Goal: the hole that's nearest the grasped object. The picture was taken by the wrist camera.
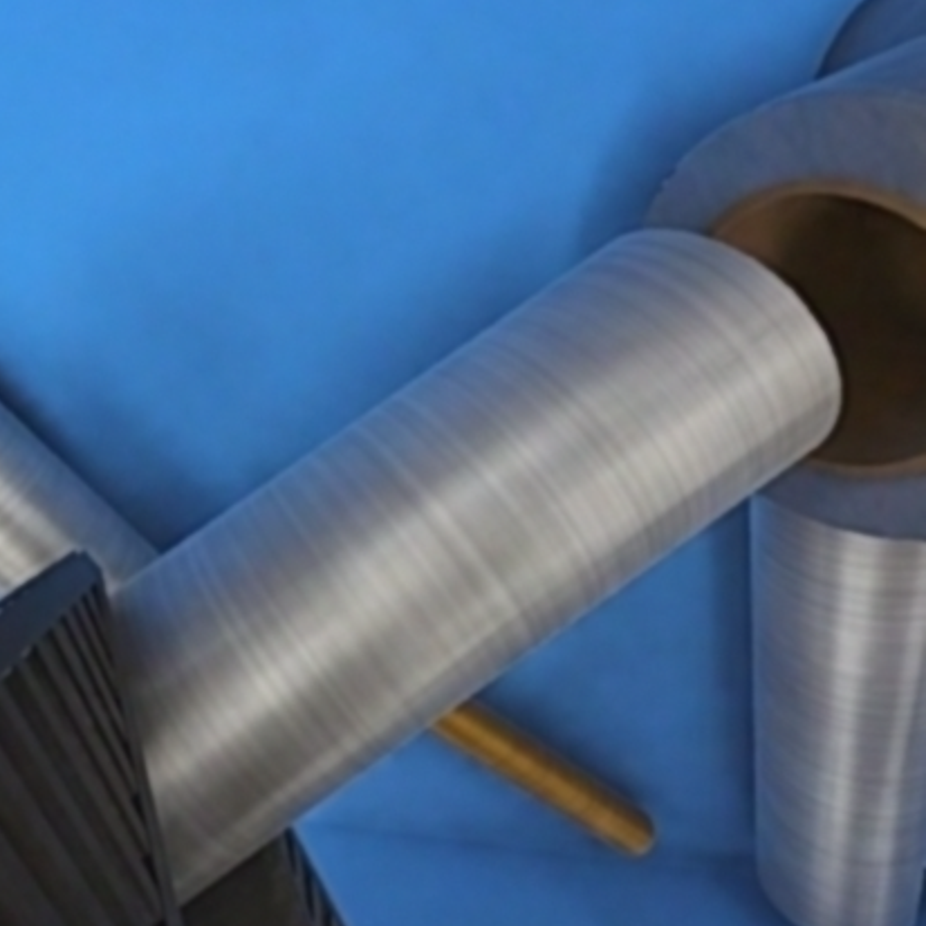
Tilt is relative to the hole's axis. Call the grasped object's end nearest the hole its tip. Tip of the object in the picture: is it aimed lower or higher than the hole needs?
higher
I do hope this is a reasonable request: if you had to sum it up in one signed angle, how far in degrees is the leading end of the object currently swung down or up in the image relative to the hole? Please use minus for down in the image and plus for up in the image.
+9.8°
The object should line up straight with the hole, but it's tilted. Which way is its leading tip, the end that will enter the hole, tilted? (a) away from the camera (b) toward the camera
b
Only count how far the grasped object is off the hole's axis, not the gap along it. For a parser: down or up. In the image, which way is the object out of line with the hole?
up
